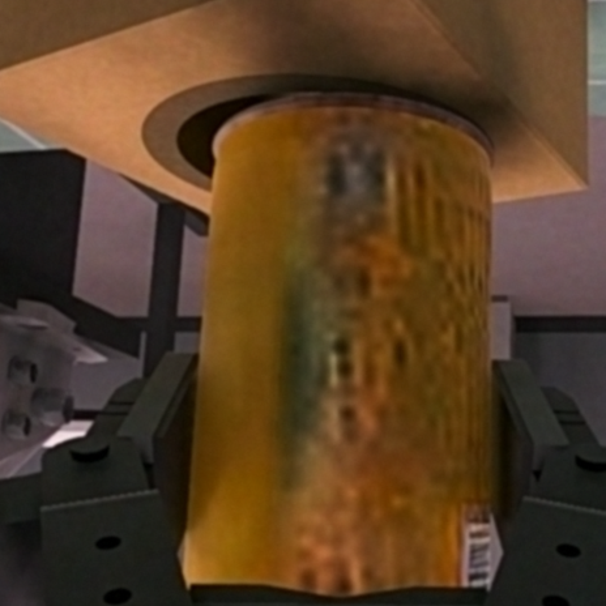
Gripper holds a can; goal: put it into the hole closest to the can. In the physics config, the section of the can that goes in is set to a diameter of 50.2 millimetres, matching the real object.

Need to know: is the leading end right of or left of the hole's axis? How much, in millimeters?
Right, 6.4 mm

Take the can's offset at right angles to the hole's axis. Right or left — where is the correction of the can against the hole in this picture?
Left

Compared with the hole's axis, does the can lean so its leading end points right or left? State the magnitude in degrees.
0°

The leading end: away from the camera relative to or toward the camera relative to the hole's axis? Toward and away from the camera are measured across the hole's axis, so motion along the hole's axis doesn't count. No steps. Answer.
Toward

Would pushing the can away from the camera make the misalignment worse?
No

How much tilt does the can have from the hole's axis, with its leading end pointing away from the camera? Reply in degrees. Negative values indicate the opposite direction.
0

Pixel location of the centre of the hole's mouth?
[320, 157]

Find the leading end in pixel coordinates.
[354, 155]

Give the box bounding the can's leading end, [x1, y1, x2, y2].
[213, 90, 494, 202]

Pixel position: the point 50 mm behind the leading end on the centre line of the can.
[343, 432]

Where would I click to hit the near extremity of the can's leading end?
[361, 91]

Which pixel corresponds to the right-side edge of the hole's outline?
[459, 166]

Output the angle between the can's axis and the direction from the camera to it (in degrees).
68°

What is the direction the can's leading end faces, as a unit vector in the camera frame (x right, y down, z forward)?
[0.03, -0.98, 0.18]

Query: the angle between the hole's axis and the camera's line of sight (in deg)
68°

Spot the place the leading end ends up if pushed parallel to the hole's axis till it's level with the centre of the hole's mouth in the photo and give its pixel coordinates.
[355, 140]

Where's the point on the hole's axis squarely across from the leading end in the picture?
[319, 172]
